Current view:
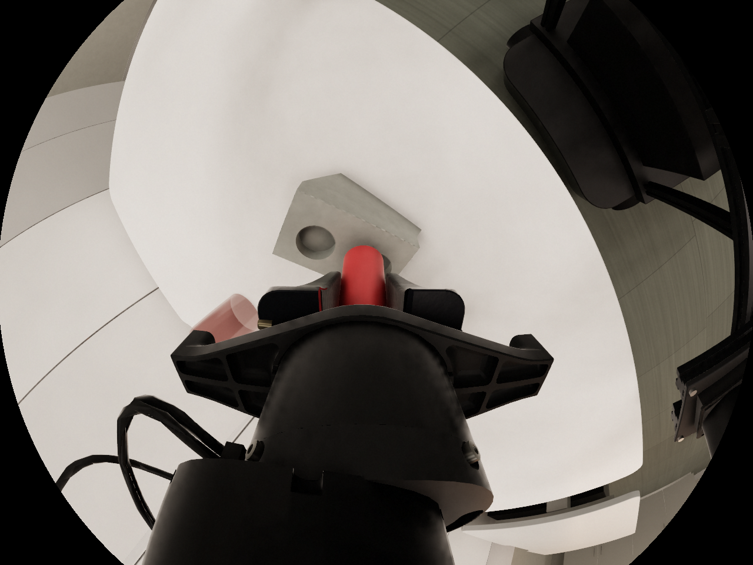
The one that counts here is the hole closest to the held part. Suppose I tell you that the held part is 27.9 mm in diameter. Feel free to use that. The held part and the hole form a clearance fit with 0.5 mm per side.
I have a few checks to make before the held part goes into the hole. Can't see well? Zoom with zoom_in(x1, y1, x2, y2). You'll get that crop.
zoom_in(310, 210, 450, 350)
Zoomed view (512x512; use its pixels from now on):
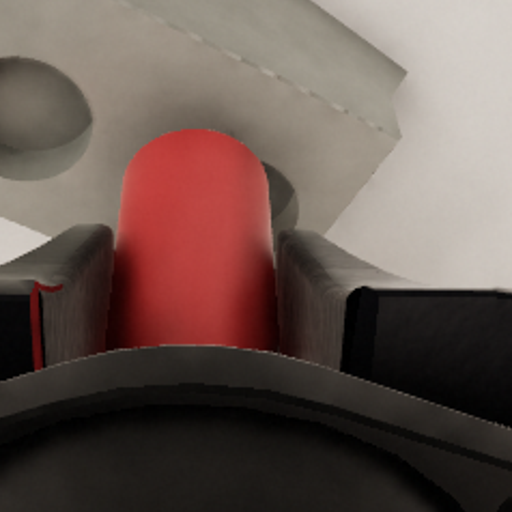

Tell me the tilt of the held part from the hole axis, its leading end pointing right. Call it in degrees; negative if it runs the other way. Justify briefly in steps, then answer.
Leading end at [195, 188]
30 mm back along its center line: [193, 294]
If it were straight, that would be at [190, 294]
The difference has a component of 2.6 px right
At about 5.96 px/mm, that's 2.6 / 5.96 = 0.4 mm
Its tail end leans asin(0.4 / 30) = 1° that way, so its leading end points left
Answer: -1

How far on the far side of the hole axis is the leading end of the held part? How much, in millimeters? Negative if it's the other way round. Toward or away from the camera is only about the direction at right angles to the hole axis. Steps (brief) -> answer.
Leading end at [195, 188], hole at [228, 212]
Gap along the axis ≈ 8.1 mm
Pushed straight in, it lands at [196, 163]
Its miss has a component of 47.8 px closer to the camera
Scale that way ≈ 3.96 px/mm
Offset = 47.8 / 3.96 = 12.1 mm
Answer: -12.1
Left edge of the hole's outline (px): [158, 211]
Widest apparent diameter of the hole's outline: 140 px
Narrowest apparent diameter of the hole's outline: 110 px
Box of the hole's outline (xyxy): [159, 154, 298, 265]
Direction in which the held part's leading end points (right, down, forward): [-0.03, -0.66, 0.75]
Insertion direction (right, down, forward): [-0.01, -0.66, 0.75]
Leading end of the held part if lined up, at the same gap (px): [228, 237]
